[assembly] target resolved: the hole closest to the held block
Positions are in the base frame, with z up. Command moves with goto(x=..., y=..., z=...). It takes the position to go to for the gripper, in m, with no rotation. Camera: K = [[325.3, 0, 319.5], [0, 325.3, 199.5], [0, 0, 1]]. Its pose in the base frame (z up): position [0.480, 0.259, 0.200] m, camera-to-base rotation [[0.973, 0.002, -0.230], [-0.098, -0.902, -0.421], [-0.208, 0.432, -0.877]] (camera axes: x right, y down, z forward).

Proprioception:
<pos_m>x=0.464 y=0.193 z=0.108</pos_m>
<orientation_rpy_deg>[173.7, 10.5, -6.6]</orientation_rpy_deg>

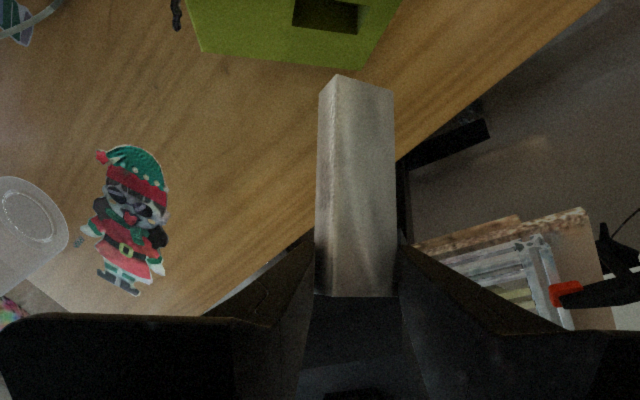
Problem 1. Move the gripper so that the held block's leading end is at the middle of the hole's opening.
goto(x=0.455, y=0.220, z=0.100)
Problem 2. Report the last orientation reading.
[173.7, 10.5, -6.6]
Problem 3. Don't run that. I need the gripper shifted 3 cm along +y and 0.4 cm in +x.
goto(x=0.468, y=0.223, z=0.108)
